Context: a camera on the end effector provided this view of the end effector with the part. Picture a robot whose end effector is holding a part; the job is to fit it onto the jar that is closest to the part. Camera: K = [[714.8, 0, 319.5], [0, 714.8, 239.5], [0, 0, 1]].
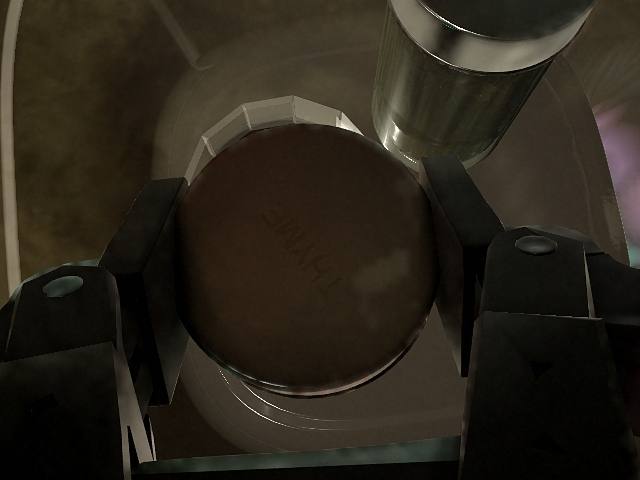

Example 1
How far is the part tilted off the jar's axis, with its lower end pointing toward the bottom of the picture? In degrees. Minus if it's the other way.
1
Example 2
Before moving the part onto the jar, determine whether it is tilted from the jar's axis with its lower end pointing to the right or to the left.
right
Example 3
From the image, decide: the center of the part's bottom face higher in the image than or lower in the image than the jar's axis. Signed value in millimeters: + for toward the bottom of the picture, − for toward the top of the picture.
15
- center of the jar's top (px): [283, 190]
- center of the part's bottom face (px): [308, 268]
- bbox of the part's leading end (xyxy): [182, 149, 436, 399]
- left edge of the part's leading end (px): [182, 270]
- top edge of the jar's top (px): [284, 95]
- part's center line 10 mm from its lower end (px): [304, 256]
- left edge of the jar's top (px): [181, 190]
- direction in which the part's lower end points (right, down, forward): [0.05, 0.24, 0.97]
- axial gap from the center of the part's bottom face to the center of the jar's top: 3 mm
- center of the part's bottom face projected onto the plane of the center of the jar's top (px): [308, 272]
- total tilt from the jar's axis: 2 degrees
